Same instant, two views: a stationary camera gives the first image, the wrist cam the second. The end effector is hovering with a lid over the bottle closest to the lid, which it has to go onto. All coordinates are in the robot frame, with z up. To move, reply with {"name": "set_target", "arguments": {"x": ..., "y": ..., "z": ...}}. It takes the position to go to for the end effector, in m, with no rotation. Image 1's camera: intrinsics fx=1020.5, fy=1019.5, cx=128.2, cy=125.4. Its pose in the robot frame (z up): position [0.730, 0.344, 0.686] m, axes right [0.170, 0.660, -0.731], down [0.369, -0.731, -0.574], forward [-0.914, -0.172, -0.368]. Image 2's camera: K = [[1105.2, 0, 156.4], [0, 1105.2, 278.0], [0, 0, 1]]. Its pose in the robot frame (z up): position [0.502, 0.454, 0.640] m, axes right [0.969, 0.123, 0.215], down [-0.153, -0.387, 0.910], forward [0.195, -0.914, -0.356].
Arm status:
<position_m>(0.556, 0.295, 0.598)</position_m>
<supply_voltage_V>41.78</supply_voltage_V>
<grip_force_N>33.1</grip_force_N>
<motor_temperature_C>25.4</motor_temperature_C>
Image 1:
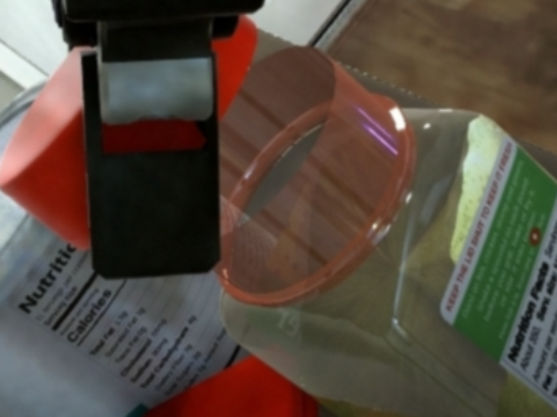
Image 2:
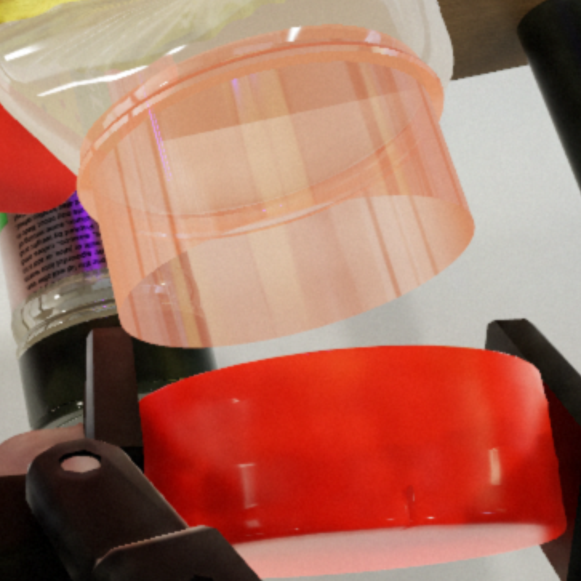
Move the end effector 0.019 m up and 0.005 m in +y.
{"name": "set_target", "arguments": {"x": 0.556, "y": 0.300, "z": 0.617}}

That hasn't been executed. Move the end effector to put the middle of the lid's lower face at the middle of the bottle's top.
{"name": "set_target", "arguments": {"x": 0.553, "y": 0.303, "z": 0.564}}
